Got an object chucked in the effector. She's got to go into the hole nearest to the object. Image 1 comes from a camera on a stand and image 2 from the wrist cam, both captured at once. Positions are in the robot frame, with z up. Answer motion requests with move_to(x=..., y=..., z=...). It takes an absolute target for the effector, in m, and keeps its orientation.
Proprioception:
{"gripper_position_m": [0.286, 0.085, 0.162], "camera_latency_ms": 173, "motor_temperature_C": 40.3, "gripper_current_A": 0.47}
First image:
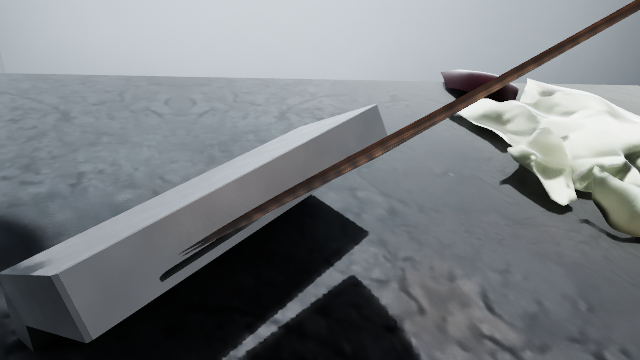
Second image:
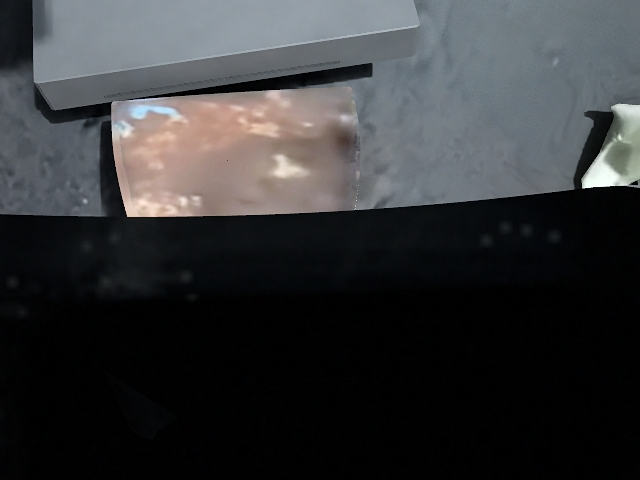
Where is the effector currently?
[0.286, 0.085, 0.162]
